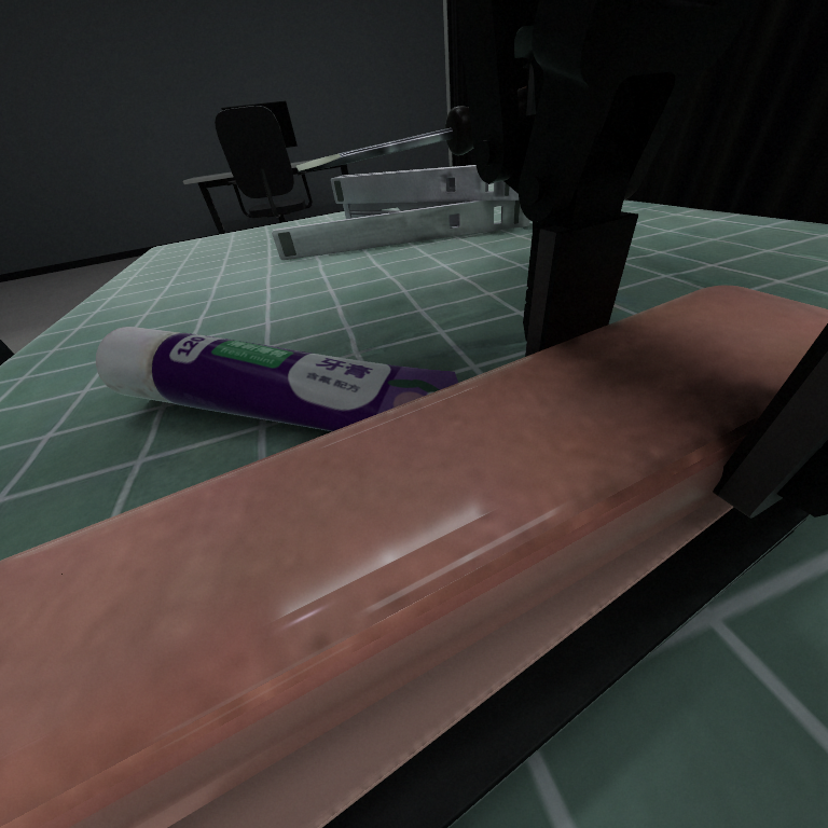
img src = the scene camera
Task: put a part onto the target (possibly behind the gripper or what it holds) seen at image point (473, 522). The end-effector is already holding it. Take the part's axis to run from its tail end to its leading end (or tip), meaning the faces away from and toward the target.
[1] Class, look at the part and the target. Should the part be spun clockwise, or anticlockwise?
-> anticlockwise
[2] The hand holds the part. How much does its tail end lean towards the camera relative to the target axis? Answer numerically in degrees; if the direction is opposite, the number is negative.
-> +2
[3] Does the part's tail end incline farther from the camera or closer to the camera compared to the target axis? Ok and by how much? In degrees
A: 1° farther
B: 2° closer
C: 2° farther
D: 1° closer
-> B
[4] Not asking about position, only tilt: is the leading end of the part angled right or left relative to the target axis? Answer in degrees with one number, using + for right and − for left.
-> +1
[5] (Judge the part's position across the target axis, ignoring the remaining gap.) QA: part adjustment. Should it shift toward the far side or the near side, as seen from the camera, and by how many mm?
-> Near side, 2.8 mm
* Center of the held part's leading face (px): (476, 498)
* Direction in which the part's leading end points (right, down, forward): [0.13, 0.75, 0.64]
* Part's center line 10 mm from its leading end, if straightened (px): (476, 467)
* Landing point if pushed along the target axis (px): (476, 512)
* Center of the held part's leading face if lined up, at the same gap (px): (473, 509)
